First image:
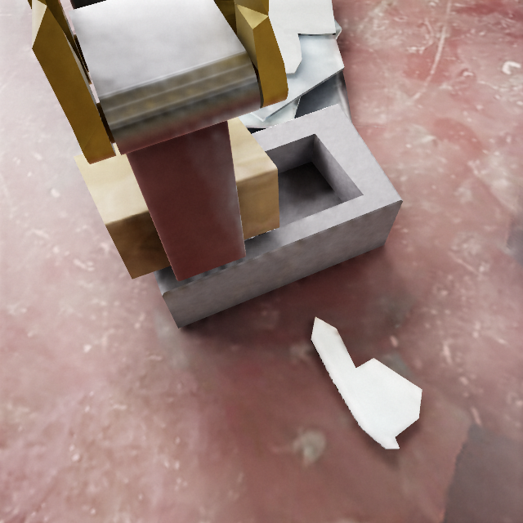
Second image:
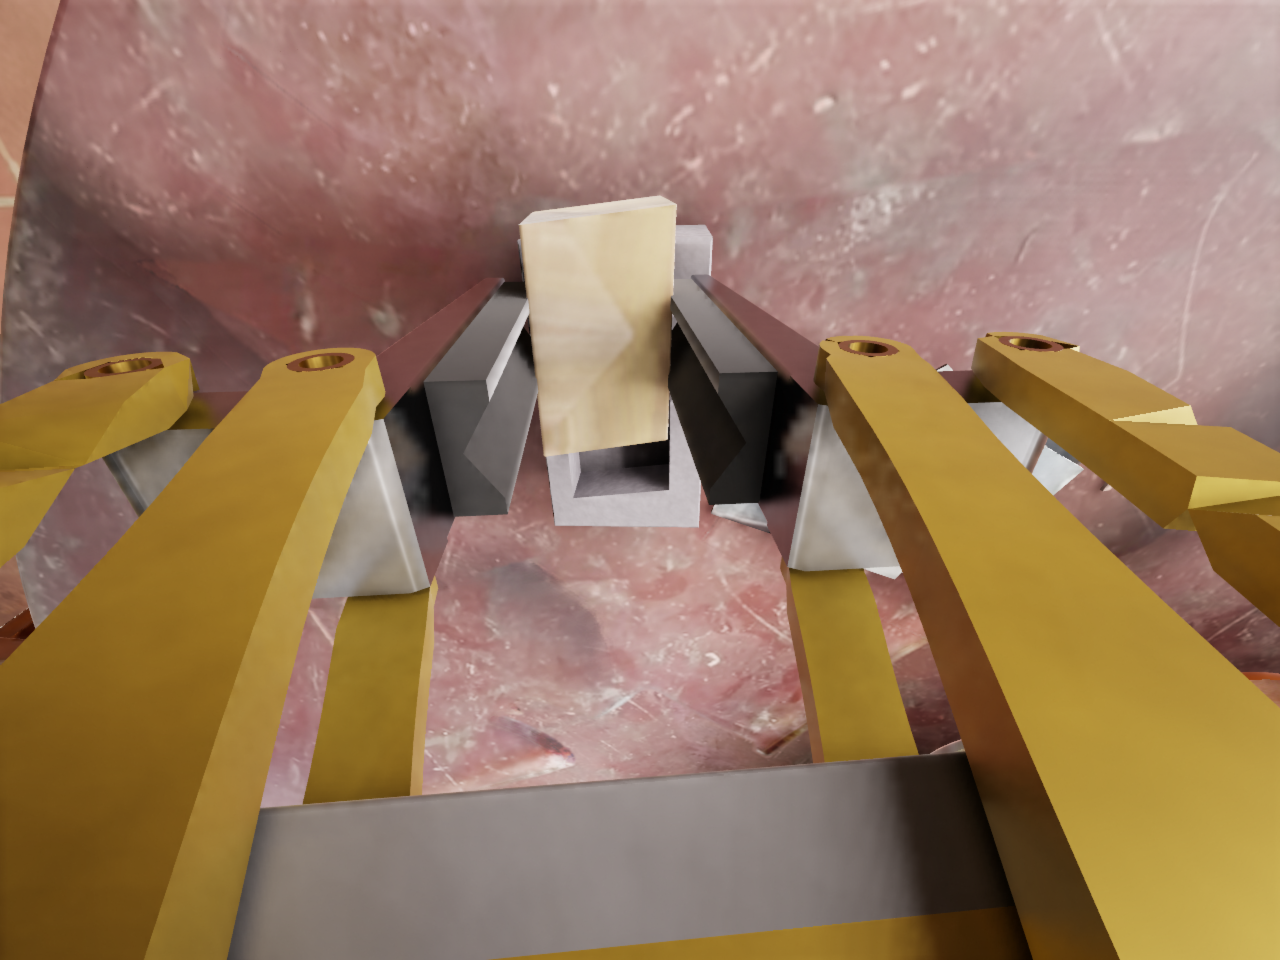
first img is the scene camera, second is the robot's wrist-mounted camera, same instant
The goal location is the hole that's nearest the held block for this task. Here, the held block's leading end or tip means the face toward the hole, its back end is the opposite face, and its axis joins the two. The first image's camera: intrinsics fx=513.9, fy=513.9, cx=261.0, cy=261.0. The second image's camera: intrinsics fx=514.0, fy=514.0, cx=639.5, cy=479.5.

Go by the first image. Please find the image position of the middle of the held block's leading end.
x=189, y=221

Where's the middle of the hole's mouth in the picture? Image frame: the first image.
x=273, y=187

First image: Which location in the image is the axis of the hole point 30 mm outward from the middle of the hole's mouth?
x=274, y=130

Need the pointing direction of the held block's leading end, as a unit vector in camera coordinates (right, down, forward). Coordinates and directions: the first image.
[0.05, 0.55, 0.83]

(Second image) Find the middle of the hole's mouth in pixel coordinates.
x=617, y=421

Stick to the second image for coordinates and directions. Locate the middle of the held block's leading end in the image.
x=600, y=312

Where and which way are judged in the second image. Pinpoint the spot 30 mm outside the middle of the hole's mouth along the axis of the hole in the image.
x=606, y=472

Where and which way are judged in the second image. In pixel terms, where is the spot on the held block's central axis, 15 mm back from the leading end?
x=601, y=328

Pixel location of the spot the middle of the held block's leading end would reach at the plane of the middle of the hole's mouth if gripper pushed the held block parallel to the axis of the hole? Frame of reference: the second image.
x=601, y=309

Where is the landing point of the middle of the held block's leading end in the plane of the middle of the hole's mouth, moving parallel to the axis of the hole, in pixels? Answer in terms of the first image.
x=190, y=225

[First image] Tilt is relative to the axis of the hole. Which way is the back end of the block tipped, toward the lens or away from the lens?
Away from the lens

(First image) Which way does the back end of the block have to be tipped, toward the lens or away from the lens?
Toward the lens

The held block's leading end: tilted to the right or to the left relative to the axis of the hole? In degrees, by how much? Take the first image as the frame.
1° right

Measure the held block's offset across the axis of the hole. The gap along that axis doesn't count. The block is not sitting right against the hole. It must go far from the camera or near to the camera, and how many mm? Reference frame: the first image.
Far from the camera, by 11.8 mm.

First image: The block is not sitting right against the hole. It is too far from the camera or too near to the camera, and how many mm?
Too near to the camera, by 11.8 mm.

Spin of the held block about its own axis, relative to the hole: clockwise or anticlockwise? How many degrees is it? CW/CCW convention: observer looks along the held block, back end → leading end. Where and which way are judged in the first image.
1° clockwise

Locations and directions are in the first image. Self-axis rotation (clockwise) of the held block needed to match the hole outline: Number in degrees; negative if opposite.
-1
